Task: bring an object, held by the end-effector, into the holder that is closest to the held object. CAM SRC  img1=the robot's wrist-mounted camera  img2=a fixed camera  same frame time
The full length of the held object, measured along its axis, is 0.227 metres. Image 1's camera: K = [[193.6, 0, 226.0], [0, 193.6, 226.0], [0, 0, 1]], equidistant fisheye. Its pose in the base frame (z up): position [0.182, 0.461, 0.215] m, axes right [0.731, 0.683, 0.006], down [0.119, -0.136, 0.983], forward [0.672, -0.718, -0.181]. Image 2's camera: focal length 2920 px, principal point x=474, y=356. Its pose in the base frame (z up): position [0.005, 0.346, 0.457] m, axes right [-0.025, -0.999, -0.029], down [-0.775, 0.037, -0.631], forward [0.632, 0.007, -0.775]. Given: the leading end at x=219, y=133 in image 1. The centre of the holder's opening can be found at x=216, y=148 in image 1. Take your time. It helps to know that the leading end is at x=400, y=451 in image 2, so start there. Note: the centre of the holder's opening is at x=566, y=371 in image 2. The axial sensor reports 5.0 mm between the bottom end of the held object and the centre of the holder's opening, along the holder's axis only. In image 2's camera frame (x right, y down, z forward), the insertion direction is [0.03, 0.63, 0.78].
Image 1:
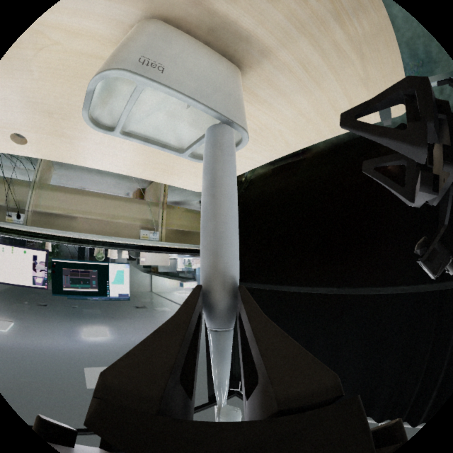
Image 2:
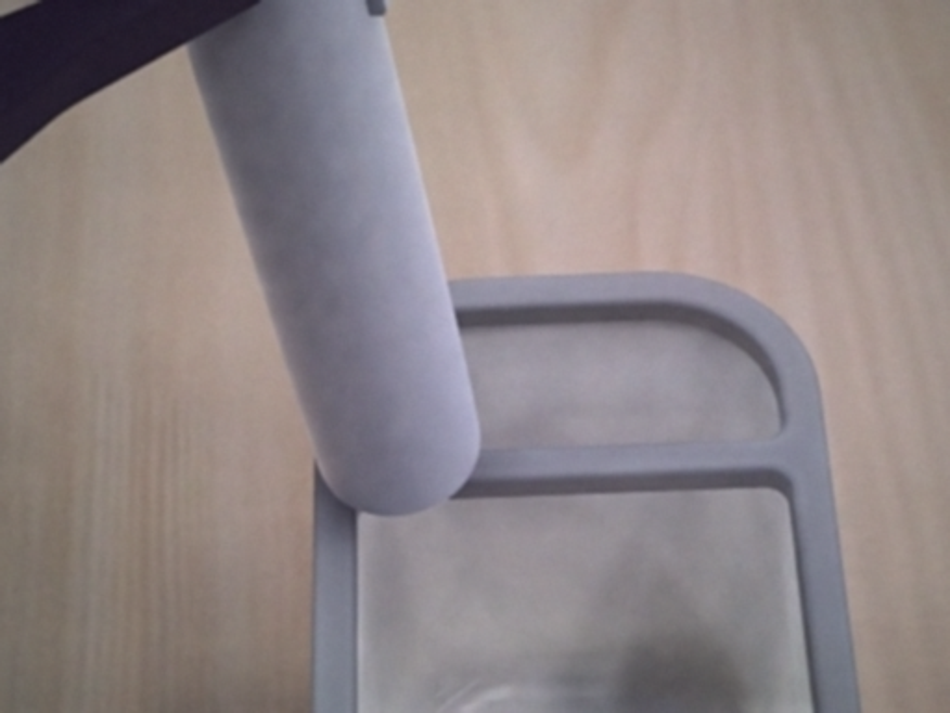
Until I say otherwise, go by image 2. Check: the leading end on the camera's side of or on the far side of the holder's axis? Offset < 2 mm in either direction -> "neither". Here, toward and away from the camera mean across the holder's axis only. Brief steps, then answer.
Image 2: leading end at x=400, y=451, holder at x=566, y=371
Image 1: leading end at x=219, y=133, holder at x=216, y=148
Let g be the gap along the axis, d the offset away from image 2's camera, and s the offset to the right in image 2
s ≈ -25.7 mm
In image 2 it looks -11.7 mm out along the axis: 0.63 g + 0.78 d + 0.04 s = -11.7
In image 1 it looks 2.5 mm across the axis (right is positive): 0.77 d - 0.64 s = 2.5
Solving: g = 5.5 mm, d = -18.1 mm
So: Camera's side
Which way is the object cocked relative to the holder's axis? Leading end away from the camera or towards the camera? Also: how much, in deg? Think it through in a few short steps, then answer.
If it were straight, the object would be seen about 37° from end-on
It's seen about 33° from end-on
Its back end leans 37 - 33 = 4° towards the camera, so its leading end points away from the camera
So: 4° away
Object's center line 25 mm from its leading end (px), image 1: x=219, y=155
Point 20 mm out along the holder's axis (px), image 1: x=216, y=165
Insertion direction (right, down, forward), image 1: [-0.01, -0.98, 0.18]
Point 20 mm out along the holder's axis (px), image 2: x=565, y=287
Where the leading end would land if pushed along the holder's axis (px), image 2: x=401, y=471
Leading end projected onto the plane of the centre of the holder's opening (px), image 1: x=219, y=128
